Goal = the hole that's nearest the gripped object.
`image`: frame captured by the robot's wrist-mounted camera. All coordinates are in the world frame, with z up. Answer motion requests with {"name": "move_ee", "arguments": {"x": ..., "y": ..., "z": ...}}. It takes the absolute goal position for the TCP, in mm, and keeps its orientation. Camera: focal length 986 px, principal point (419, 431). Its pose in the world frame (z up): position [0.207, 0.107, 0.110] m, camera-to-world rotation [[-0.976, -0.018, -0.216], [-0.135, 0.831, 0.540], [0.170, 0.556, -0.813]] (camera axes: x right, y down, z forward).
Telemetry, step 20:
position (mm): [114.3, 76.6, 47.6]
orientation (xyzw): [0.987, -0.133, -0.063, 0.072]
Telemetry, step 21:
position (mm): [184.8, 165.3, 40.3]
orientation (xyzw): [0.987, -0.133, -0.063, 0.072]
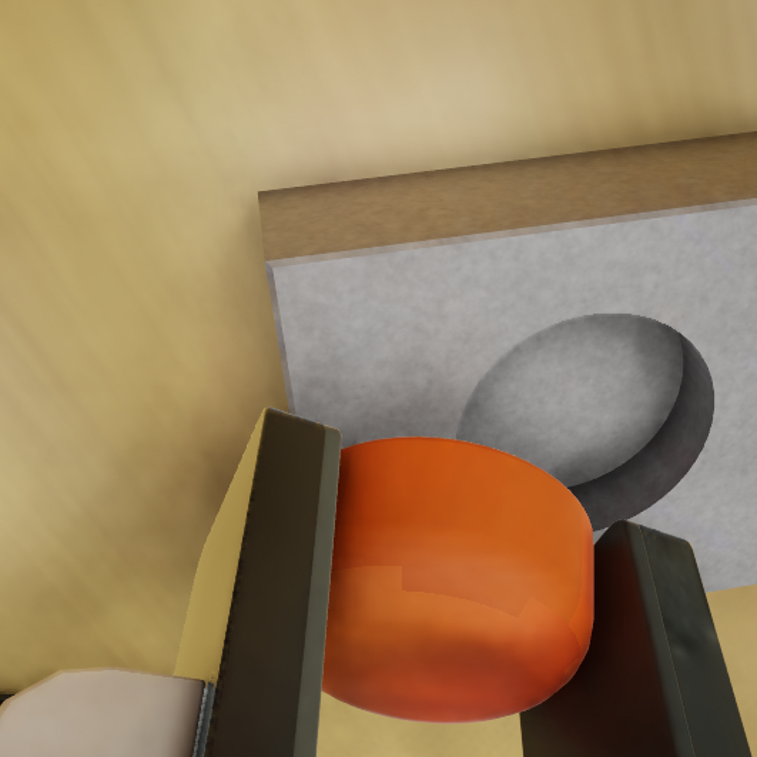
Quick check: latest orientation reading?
[0.987, -0.133, -0.063, 0.072]
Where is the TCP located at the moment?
[184.8, 165.3, 40.3]
